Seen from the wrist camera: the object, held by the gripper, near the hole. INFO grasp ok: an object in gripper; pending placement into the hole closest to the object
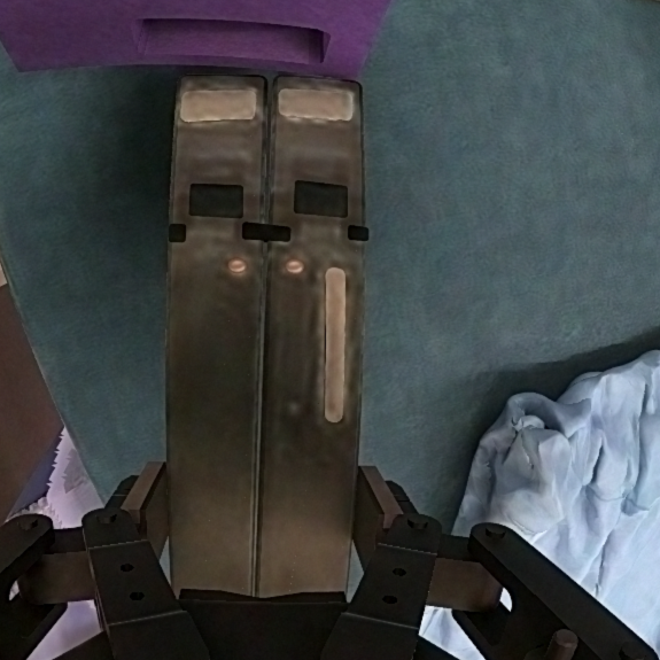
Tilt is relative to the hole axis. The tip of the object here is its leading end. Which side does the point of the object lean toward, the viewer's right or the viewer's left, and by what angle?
The viewer's left, 3°

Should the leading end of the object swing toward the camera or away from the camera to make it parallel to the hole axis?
Away

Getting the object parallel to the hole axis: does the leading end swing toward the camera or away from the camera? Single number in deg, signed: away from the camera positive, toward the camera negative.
+8

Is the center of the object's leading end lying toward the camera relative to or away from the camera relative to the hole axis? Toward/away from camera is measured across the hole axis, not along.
Away

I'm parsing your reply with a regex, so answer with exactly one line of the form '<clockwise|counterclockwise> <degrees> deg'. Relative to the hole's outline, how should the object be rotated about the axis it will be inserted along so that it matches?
clockwise 4 deg

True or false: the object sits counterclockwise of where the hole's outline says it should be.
True.

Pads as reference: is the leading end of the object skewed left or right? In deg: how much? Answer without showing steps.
Right, 1°
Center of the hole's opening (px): (229, 39)
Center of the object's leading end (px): (269, 82)
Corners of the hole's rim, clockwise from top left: (128, 19), (332, 31), (322, 66), (137, 54)
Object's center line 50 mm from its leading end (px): (265, 226)
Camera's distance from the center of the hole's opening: 16.2 cm
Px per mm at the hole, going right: 3.4
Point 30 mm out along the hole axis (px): (219, 115)
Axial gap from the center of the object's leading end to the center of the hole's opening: 5.1 mm
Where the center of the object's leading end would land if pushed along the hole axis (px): (270, 71)
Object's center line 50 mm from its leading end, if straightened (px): (259, 219)
